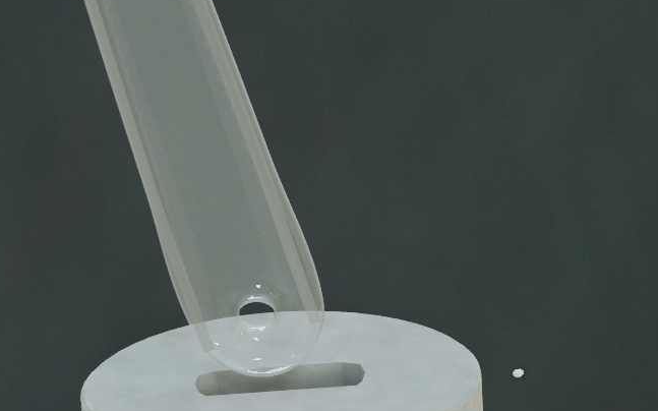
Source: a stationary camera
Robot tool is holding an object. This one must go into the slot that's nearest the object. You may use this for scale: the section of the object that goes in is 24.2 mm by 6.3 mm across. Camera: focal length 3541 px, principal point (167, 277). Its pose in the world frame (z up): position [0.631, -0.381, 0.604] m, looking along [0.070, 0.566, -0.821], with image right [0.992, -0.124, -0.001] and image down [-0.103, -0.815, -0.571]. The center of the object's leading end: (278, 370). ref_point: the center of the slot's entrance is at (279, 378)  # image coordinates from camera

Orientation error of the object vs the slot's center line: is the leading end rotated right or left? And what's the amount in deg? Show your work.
Leading end at (278, 370)
50 mm back along its center line: (191, 128)
If it were straight, that would be at (260, 93)
The difference has a component of 70.1 px left
At about 5.98 px/mm, that's 70.1 / 5.98 = 11.7 mm
Its back end leans asin(11.7 / 50) = 14° that way, so its leading end points right
Answer: Right, 14°
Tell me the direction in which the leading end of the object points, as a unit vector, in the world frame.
[0.25, -0.43, -0.87]
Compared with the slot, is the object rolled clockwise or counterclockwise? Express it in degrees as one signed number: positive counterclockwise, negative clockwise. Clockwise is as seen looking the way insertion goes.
-3
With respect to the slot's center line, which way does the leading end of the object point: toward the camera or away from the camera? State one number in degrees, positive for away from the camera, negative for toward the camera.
11
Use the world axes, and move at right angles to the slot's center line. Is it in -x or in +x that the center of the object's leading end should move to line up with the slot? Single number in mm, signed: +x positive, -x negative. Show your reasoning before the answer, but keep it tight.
Move right ≈ 0.1 mm, along [0.99, -0.09, 0.06]
Move away from the camera ≈ 0.1 mm, along [0.11, 0.80, -0.59]
x: 0.1 × 0.99 + 0.1 × 0.11 = 0.1 mm
Answer: 0.1
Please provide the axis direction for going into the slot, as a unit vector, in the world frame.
[0.00, -0.59, -0.81]
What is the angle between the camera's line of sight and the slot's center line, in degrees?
69°
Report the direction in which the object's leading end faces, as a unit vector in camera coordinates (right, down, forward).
[0.30, 0.82, 0.49]
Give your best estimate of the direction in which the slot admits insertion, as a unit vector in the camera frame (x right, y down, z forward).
[0.07, 0.94, 0.33]
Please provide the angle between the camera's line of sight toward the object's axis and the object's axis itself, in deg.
59°
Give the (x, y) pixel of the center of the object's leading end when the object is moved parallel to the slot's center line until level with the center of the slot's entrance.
(279, 378)
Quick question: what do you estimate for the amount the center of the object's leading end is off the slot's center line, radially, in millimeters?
0.1 mm
